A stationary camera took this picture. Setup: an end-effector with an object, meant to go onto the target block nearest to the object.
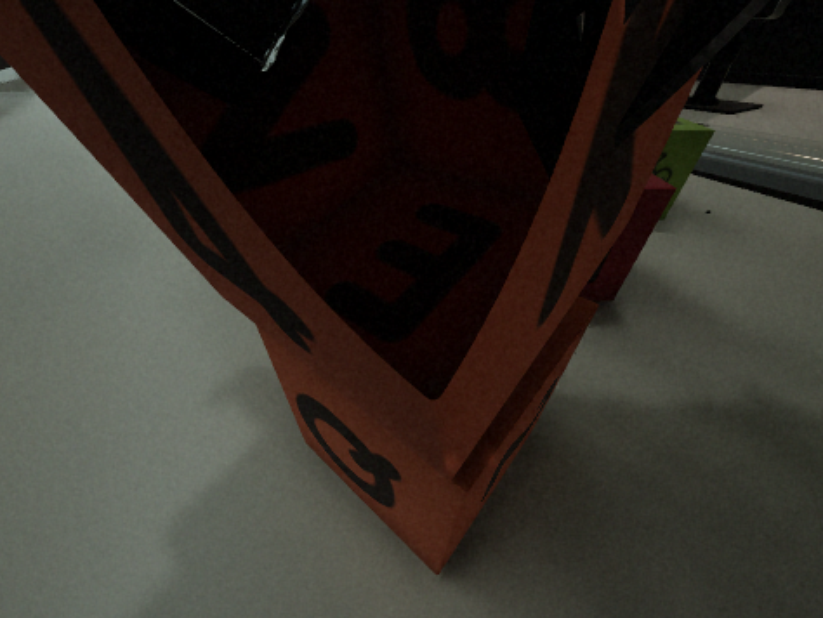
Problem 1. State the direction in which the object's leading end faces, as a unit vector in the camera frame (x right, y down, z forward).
[0.16, 0.57, 0.81]

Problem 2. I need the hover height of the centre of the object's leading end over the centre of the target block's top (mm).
12.0 mm

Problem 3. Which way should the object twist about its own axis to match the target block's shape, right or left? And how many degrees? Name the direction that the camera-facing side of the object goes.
0°

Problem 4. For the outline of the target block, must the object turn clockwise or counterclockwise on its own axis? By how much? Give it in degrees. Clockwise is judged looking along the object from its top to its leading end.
0°

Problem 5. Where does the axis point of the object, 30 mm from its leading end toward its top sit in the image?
(374, 27)

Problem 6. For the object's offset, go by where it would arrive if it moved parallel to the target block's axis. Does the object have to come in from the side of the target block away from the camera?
No

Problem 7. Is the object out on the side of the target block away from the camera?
No

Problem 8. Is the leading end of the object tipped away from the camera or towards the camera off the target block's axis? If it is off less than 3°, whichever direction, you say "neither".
Away

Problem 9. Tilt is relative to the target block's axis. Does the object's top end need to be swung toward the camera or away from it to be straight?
The top end needs to be swung away from the camera.

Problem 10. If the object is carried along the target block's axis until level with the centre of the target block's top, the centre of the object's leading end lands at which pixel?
(413, 316)

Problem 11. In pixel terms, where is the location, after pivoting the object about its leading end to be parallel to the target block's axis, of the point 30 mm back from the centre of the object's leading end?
(422, 15)

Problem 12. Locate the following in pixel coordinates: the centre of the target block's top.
(429, 311)

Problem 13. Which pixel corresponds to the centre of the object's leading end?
(414, 262)

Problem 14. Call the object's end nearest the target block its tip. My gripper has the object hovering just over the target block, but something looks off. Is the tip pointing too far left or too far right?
Too far right.

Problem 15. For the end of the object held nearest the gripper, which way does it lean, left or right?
left
